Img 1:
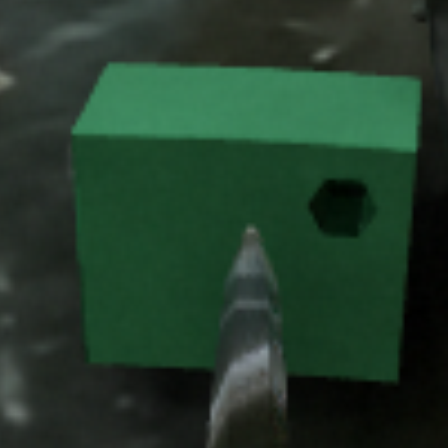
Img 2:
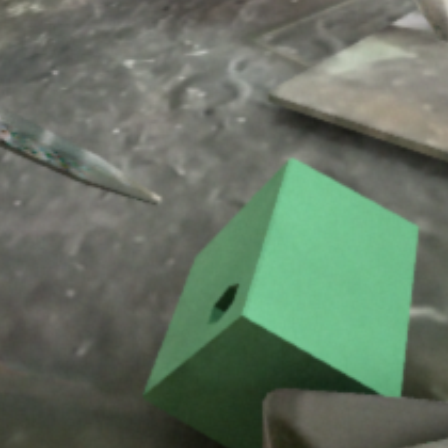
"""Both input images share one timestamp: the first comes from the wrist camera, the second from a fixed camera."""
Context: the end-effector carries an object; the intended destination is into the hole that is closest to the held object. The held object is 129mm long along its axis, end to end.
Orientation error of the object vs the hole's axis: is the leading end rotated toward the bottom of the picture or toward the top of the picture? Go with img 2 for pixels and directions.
Up
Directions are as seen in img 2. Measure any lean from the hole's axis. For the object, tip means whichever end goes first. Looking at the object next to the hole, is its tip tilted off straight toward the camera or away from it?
Its tip is tilted off away from the camera.
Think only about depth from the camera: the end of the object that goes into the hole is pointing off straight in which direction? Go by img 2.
Away from the camera
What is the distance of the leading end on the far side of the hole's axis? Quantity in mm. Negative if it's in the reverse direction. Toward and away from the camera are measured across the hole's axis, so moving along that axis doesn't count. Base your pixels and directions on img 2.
3.3
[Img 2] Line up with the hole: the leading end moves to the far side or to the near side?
Near side
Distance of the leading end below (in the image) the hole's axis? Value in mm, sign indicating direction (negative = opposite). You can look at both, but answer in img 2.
-8.8
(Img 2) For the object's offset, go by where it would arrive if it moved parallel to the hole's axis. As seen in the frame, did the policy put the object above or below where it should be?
Above
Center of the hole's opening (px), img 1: [342, 208]
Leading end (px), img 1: [251, 231]
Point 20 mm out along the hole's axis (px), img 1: [332, 287]
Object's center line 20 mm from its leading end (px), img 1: [251, 323]
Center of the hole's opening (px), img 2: [223, 304]
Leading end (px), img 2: [159, 202]
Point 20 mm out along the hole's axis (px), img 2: [110, 240]
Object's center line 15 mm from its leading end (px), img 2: [73, 162]
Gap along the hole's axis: 16.2 mm
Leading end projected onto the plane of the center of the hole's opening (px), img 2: [250, 253]
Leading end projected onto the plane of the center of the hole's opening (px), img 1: [265, 171]
